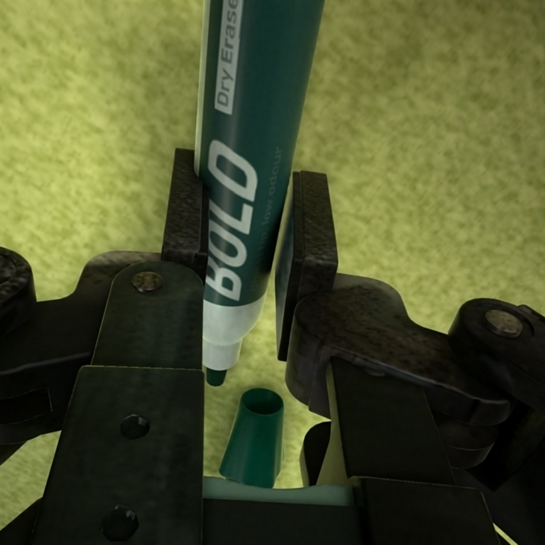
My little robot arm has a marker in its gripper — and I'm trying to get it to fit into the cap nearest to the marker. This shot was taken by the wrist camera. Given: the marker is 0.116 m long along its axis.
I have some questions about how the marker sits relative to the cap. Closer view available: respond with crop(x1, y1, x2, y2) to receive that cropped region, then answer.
crop(80, 210, 320, 450)
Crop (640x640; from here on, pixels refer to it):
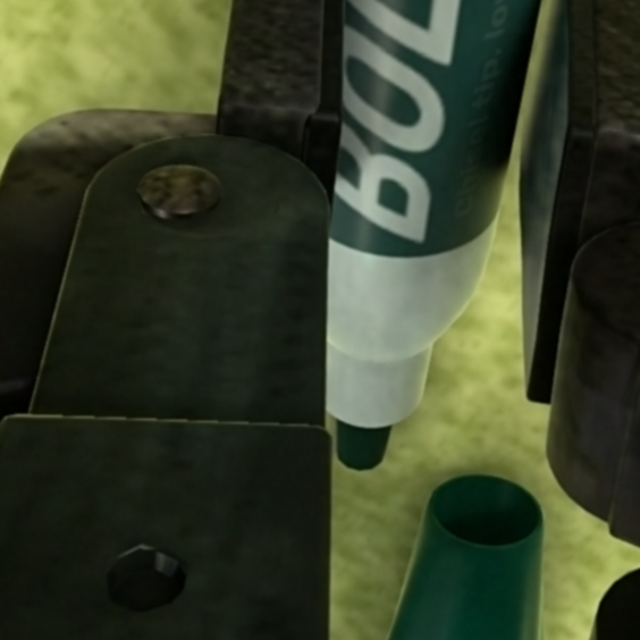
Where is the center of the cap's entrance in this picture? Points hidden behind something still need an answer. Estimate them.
x=486, y=510
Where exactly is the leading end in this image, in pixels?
x=358, y=463
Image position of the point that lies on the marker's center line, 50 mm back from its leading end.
x=411, y=58
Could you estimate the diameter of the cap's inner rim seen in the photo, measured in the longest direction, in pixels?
106 px
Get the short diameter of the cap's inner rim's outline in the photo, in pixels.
67 px
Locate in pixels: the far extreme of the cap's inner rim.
x=488, y=477
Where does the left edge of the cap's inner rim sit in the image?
x=432, y=503
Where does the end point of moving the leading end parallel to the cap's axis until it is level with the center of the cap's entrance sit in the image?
x=351, y=528
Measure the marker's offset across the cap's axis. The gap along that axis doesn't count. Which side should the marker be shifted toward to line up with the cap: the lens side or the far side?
the far side
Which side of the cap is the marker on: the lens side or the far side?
the lens side
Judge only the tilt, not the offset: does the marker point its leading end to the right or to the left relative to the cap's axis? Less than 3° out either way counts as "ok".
ok
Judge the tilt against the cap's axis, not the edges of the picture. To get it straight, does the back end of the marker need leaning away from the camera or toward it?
Away from the camera
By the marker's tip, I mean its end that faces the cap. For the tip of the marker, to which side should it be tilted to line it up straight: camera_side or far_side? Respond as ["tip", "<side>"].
["tip", "camera_side"]
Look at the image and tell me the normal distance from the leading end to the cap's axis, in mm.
14 mm
